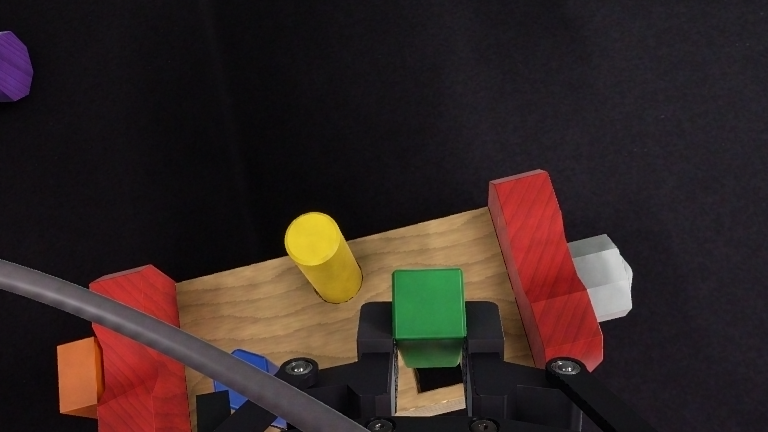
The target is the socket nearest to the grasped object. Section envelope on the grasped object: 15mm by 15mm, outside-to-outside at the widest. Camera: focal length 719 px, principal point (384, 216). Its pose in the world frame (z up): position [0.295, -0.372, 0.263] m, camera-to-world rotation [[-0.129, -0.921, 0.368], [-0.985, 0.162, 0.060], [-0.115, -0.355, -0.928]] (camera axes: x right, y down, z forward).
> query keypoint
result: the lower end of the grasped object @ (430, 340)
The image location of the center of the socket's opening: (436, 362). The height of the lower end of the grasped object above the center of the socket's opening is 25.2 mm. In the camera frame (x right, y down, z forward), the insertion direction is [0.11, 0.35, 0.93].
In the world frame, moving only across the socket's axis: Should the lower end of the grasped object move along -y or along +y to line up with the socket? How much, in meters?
-y, 0.0001 m
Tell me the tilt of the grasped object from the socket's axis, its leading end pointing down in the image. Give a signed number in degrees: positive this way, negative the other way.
-3.0
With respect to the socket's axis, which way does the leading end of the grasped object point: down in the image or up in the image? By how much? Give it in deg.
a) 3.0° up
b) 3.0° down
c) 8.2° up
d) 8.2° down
a
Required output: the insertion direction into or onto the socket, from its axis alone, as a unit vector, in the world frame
[0.00, 0.00, -1.00]
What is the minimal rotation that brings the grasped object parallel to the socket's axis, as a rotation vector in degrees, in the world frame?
[-2, 3, 0]
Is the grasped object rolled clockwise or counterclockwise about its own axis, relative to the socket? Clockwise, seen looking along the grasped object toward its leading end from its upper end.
Clockwise
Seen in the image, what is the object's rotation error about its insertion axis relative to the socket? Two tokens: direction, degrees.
clockwise 11.5
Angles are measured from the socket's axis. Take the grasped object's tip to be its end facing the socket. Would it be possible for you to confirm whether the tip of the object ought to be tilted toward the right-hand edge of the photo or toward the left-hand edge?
It ought to be tilted toward the right-hand edge.
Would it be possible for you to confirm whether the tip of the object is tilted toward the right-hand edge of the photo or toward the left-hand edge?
It is tilted toward the left-hand edge.
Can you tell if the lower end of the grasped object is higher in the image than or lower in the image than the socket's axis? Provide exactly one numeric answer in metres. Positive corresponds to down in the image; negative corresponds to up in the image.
-0.0020
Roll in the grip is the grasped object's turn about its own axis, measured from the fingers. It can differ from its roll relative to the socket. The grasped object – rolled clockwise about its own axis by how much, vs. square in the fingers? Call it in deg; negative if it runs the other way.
-1.4
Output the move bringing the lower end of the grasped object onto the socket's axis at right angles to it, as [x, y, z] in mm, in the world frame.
[-2.1, -0.1, 0.0]
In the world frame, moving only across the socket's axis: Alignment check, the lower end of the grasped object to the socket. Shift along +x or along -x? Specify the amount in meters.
-x, 0.0021 m
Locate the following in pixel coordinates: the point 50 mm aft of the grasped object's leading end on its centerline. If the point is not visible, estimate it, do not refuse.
(428, 306)
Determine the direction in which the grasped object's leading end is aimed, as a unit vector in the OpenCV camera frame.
[0.07, 0.31, 0.95]
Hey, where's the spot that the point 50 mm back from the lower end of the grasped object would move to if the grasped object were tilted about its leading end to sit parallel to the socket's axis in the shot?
(417, 294)
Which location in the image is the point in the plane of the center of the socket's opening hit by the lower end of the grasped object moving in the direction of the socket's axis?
(435, 356)
